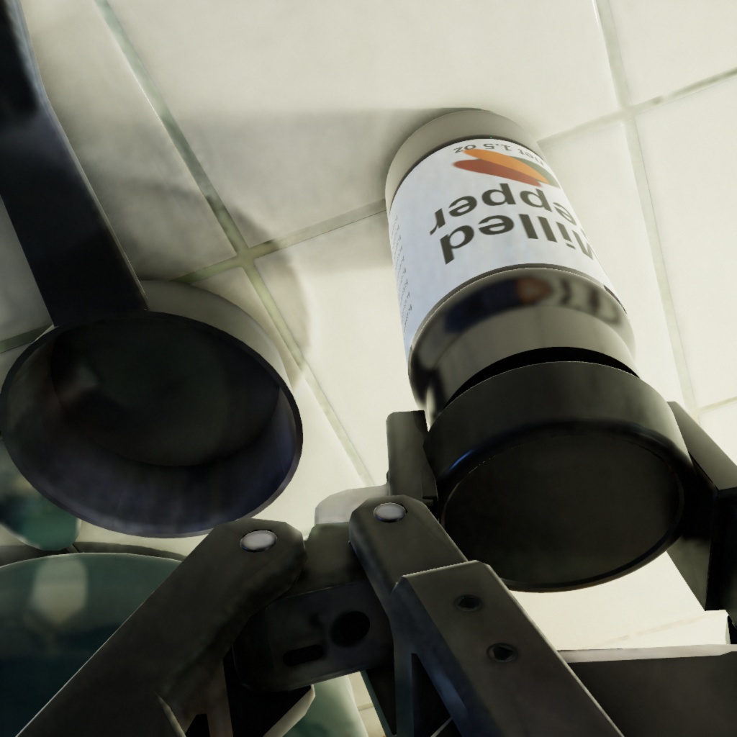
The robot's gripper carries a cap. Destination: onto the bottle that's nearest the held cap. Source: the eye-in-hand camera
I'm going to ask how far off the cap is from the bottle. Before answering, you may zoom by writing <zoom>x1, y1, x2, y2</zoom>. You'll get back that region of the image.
<zoom>330, 260, 720, 650</zoom>
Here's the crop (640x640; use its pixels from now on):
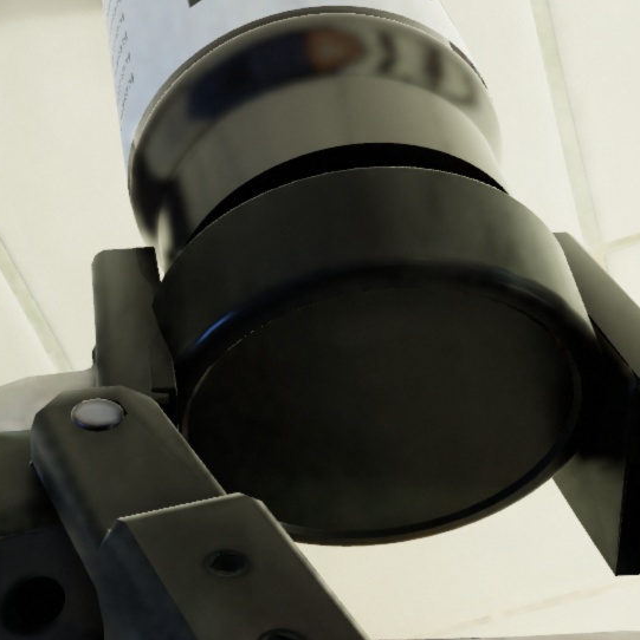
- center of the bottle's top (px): (350, 290)
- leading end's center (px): (356, 320)
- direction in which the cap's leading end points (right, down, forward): [-0.01, -0.67, 0.75]
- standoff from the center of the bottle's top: 4.3 mm
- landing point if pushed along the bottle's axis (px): (348, 294)
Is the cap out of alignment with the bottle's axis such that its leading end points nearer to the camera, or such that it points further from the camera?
nearer
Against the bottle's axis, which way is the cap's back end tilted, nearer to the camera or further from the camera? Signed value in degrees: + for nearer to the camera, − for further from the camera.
-4
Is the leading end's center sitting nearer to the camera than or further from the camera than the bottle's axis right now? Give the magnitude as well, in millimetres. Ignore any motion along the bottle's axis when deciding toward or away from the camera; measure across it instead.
further, 0.4 mm
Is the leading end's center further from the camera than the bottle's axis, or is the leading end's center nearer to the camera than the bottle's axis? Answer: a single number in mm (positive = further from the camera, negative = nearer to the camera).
+0.4
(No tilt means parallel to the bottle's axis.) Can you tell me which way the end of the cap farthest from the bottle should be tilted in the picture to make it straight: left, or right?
Right
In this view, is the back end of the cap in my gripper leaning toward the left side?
Yes
